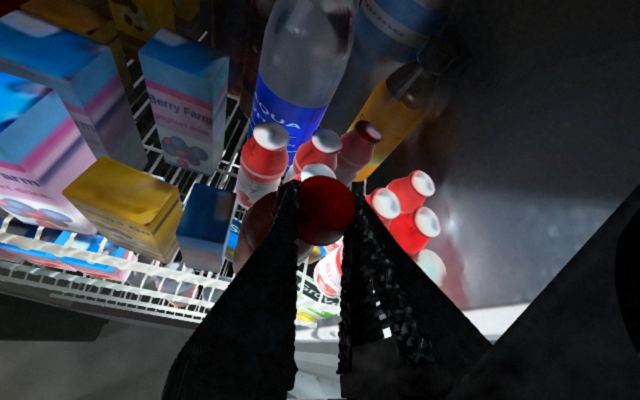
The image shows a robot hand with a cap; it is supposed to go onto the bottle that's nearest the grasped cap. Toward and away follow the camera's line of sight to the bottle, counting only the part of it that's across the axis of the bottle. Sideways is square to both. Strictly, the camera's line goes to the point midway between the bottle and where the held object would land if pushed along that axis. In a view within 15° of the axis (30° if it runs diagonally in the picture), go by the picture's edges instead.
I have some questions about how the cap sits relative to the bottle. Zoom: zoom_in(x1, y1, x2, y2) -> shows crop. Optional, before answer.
zoom_in(230, 170, 380, 320)
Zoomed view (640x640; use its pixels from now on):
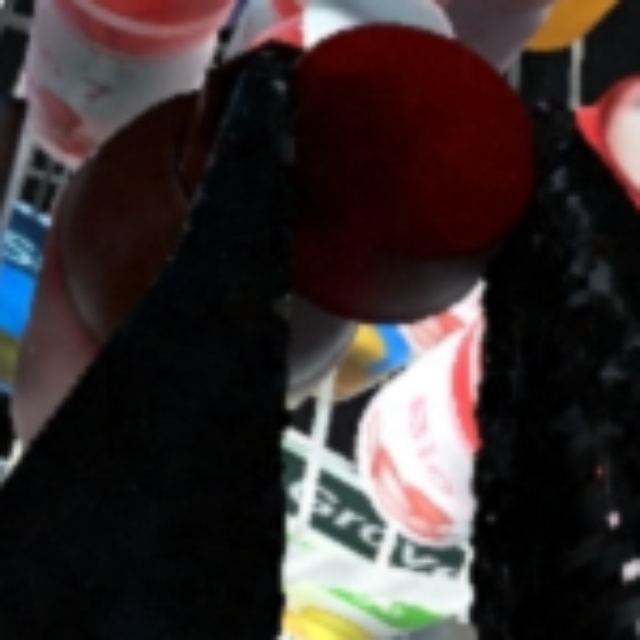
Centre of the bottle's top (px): [295, 121]
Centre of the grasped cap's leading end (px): [373, 199]
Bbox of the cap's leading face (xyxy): [242, 88, 497, 325]
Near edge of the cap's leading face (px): [306, 301]
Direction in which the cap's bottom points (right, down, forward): [-0.28, 0.51, 0.81]
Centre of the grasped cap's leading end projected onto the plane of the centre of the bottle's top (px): [360, 215]
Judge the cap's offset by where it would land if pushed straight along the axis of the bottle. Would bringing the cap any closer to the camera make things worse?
Yes
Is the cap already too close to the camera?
Yes
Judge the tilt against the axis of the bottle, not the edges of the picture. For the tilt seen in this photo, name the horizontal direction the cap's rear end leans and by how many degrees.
Left, 5°
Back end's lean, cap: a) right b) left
b
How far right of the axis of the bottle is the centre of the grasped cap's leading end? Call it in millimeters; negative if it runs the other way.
13
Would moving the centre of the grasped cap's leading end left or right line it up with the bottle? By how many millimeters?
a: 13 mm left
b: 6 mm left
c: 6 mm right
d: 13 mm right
a
